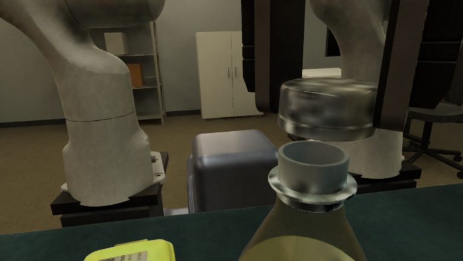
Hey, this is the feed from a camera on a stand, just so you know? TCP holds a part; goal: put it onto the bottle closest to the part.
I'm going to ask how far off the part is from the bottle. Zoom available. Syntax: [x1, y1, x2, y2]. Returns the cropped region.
[210, 31, 440, 261]
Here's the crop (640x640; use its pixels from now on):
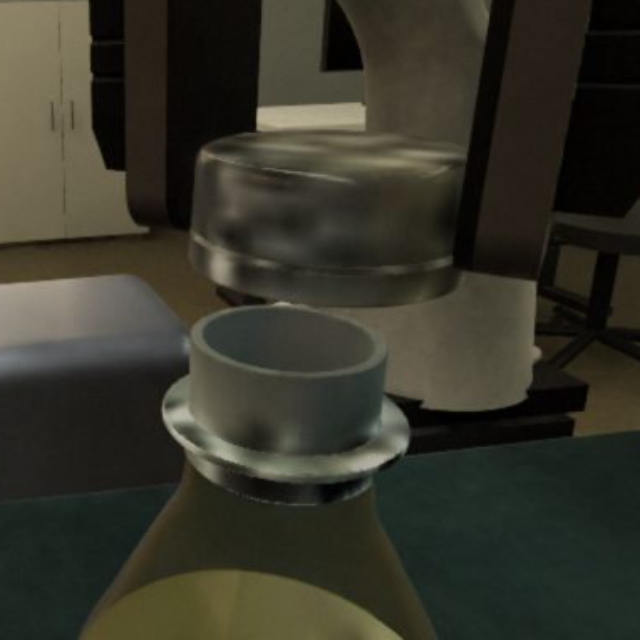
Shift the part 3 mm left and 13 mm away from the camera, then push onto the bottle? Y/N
Yes. It's already straight, so go ahead.
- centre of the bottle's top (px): [286, 335]
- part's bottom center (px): [319, 261]
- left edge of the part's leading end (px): [190, 252]
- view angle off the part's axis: 72°
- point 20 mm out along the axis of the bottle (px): [295, 184]
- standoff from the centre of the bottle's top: 14 mm
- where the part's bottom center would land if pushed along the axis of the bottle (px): [310, 379]
